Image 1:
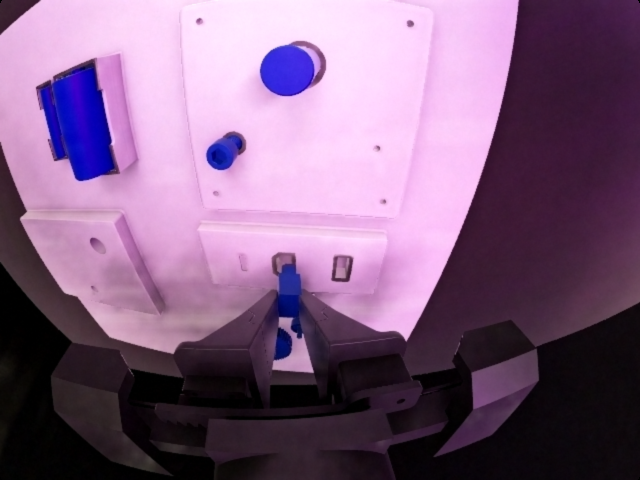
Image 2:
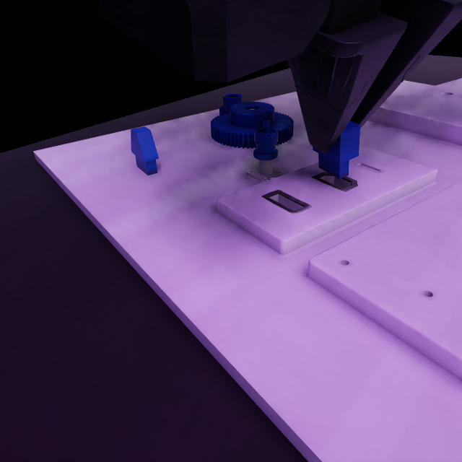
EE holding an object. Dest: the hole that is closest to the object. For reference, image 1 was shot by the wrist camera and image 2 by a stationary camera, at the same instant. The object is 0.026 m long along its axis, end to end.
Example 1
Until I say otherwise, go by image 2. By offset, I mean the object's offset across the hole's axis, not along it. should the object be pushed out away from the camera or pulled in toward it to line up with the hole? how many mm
pushed out away from the camera, 2 mm

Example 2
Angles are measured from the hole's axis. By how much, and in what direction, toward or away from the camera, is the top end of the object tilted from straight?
7° toward the camera

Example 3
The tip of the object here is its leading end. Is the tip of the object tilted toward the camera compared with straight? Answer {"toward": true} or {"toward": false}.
{"toward": false}

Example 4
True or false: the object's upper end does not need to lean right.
false

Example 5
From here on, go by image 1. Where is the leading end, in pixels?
[287, 273]

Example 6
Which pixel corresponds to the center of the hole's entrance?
[283, 266]

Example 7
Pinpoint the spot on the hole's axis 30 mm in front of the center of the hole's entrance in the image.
[277, 303]

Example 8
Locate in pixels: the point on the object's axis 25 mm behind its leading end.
[288, 305]

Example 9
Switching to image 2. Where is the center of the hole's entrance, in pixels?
[336, 180]

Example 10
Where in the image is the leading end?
[334, 170]

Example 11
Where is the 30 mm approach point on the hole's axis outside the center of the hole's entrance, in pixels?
[343, 124]

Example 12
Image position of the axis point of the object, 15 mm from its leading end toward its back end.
[335, 144]

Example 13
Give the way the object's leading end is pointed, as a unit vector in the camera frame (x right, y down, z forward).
[0.14, 0.79, 0.60]

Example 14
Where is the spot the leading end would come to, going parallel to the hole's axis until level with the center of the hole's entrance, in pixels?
[333, 181]

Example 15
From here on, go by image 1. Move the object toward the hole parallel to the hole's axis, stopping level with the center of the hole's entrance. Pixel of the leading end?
[288, 266]

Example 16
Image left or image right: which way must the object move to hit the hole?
Image left

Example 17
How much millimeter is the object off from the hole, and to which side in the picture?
3 mm to the right
